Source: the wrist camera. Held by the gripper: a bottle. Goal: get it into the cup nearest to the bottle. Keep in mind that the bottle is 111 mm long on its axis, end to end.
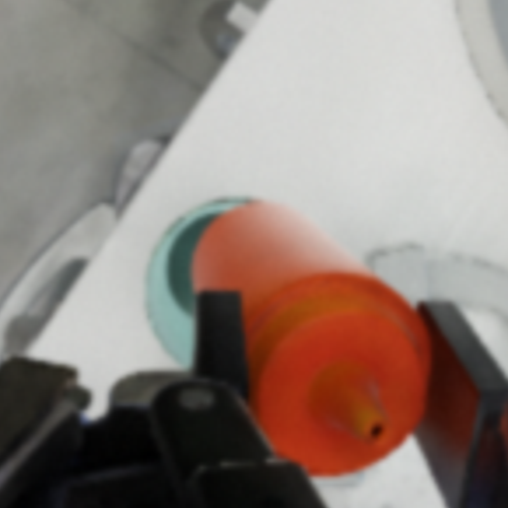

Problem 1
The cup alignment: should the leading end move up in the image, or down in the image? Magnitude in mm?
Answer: Down, 5.9 mm
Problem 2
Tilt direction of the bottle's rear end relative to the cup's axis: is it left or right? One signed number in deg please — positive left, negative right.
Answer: -3
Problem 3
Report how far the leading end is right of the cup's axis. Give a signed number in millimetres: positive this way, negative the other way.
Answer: 5.1
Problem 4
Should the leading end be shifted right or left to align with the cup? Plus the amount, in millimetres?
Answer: Left, 5.1 mm
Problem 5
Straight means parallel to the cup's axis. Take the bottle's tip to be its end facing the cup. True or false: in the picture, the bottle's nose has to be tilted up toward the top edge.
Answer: False
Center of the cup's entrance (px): [238, 292]
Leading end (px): [261, 269]
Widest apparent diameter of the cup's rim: 180 px
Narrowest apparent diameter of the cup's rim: 176 px
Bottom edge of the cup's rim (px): [237, 381]
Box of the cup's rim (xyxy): [148, 203, 327, 380]
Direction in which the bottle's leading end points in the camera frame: [-0.02, -0.16, 0.99]
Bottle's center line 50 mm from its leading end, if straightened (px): [284, 292]
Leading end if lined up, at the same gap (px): [240, 294]
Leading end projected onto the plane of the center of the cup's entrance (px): [259, 268]
